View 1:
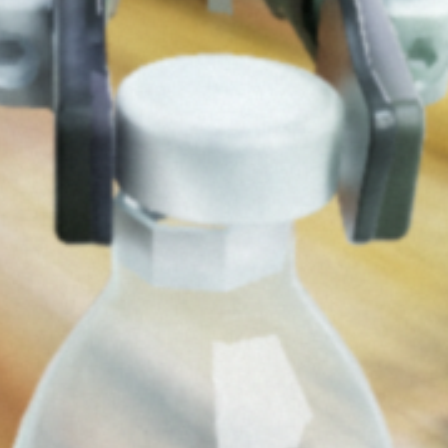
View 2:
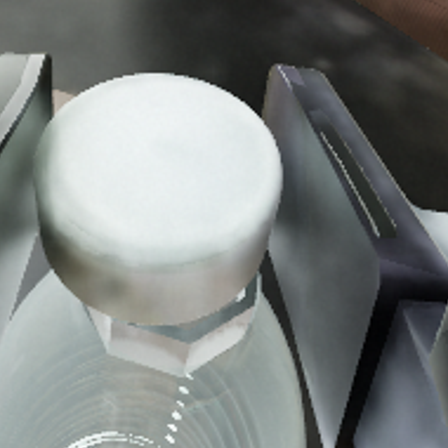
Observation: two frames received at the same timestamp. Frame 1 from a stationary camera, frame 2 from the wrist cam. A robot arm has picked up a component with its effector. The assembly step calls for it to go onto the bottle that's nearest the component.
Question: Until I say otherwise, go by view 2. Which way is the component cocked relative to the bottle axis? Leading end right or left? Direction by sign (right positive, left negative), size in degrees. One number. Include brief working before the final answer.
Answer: Leading end at [155, 210]
10 mm back along its center line: [158, 157]
If it were straight, that would be at [163, 157]
The difference has a component of 4.9 px left
At about 8.3 px/mm, that's 4.9 / 8.3 = 0.6 mm
Its top leans asin(0.6 / 10) = 3° that way, so its leading end points right
Final answer: +3
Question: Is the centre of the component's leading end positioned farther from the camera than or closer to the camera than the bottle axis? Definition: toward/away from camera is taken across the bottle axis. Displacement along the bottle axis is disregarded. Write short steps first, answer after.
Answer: View 2: leading end at [155, 210], bottle at [173, 244]
View 1: leading end at [226, 175], bottle at [203, 191]
Let g be the gap along the axis, d the offset away from view 2's camera, and s the offset to the right in view 2
s ≈ -3.1 mm
In view 2 it looks 3.6 mm out along the axis: 0.56 g + 0.82 d + 0.03 s = 3.6
In view 1 it looks 2.0 mm out along the axis: 0.89 g - 0.45 d + 0.03 s = 2.0
Solving: g = 3.4 mm, d = 2.2 mm
Final answer: farther
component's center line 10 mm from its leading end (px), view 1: [230, 104]
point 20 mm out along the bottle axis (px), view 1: [202, 50]
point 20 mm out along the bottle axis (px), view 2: [194, 135]
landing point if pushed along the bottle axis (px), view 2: [152, 226]
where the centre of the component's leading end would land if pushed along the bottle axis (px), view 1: [226, 199]
